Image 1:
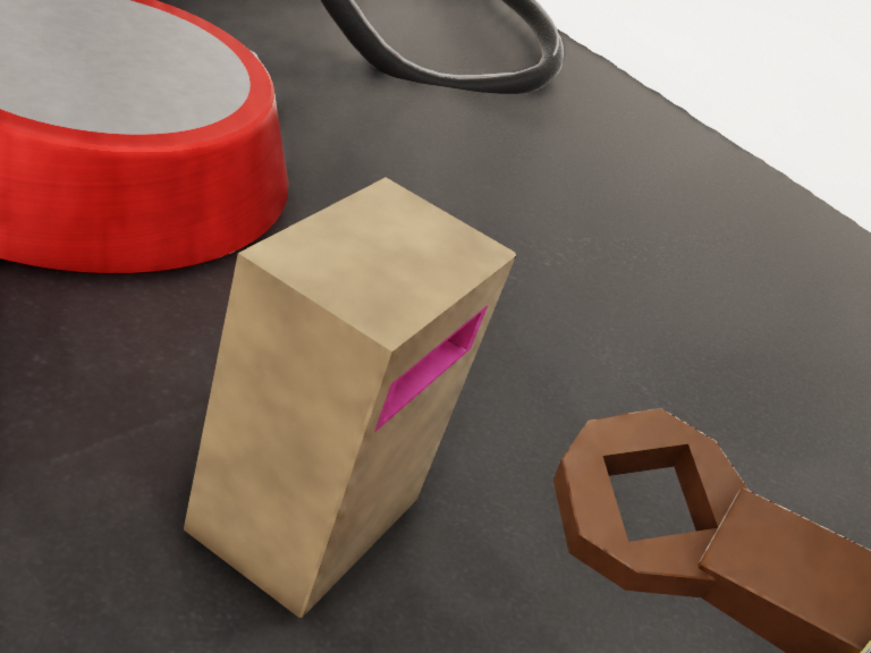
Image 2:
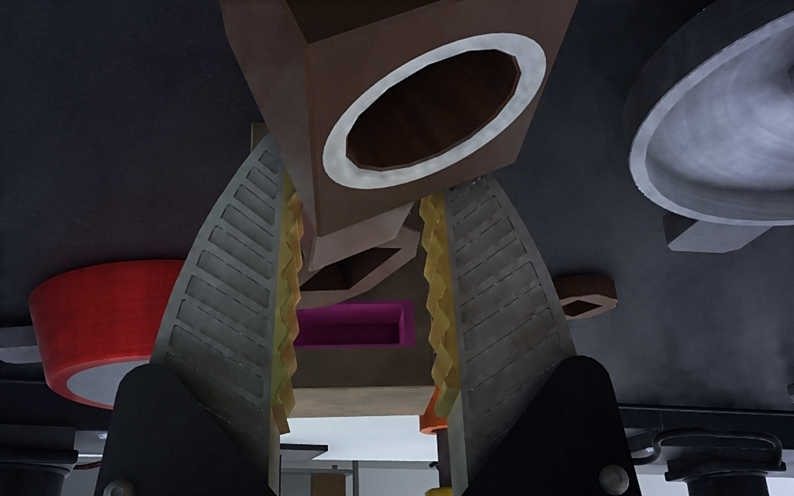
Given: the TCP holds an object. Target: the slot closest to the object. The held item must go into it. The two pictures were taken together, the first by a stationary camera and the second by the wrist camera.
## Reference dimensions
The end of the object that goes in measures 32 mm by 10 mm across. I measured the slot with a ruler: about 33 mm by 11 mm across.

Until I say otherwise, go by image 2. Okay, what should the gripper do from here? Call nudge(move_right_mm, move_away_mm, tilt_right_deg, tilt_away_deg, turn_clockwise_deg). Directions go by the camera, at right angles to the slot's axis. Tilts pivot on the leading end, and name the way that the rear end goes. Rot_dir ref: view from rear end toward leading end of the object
nudge(0.5, -0.2, 0, 0, 22)
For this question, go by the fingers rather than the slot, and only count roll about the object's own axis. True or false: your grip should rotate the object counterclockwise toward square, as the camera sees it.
False
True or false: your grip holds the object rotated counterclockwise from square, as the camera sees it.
True
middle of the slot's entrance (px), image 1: (434,364)
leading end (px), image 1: (570,450)
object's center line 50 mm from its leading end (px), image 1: (810,601)
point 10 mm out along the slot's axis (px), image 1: (475,391)
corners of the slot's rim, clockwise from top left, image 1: (397,381), (481,312), (465,351), (382,423)
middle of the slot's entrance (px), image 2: (341,324)
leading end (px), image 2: (339,279)
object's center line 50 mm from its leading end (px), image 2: (338,175)
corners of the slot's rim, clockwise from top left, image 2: (277,305), (403,303), (404,343), (277,345)
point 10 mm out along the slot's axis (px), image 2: (341,312)
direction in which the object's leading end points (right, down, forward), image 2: [-0.06, 0.39, 0.92]
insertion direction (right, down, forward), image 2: [-0.07, 0.39, 0.92]
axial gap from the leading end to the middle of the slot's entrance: 31.9 mm
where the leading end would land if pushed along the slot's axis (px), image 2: (339,323)
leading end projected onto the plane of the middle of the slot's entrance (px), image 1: (435,364)
